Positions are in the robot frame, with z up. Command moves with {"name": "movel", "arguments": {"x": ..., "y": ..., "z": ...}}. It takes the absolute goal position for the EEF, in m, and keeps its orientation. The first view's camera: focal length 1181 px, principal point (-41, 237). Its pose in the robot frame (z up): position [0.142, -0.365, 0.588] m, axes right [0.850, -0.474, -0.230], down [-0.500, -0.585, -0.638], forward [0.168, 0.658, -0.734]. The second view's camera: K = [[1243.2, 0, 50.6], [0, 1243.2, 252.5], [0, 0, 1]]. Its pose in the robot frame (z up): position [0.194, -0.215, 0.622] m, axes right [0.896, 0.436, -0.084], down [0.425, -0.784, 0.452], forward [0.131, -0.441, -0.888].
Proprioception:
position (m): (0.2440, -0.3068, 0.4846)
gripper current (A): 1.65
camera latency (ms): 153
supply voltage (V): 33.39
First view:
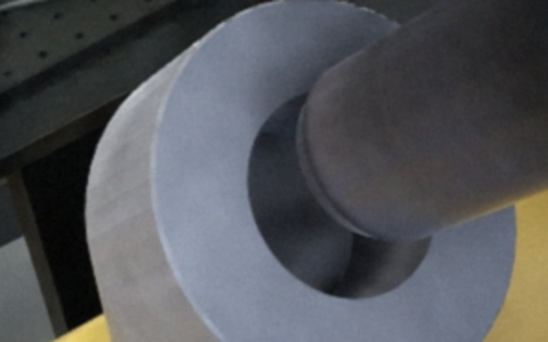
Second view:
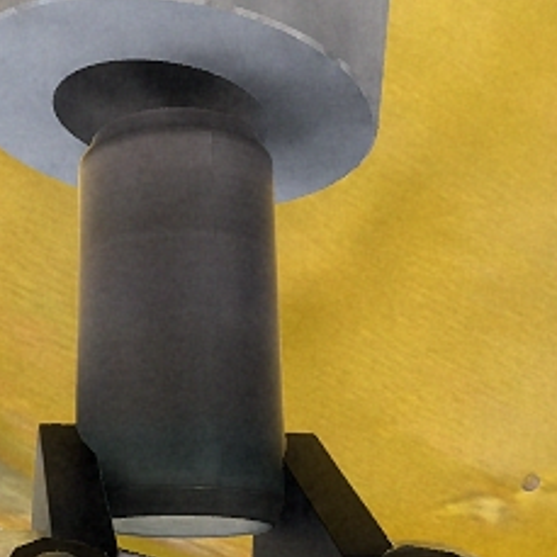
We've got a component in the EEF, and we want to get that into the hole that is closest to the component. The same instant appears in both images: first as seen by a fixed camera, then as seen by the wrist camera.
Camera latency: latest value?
153 ms

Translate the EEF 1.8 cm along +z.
{"name": "movel", "arguments": {"x": 0.2440, "y": -0.3068, "z": 0.5026}}

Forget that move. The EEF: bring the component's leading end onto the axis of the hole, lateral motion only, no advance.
{"name": "movel", "arguments": {"x": 0.2421, "y": -0.3095, "z": 0.4828}}
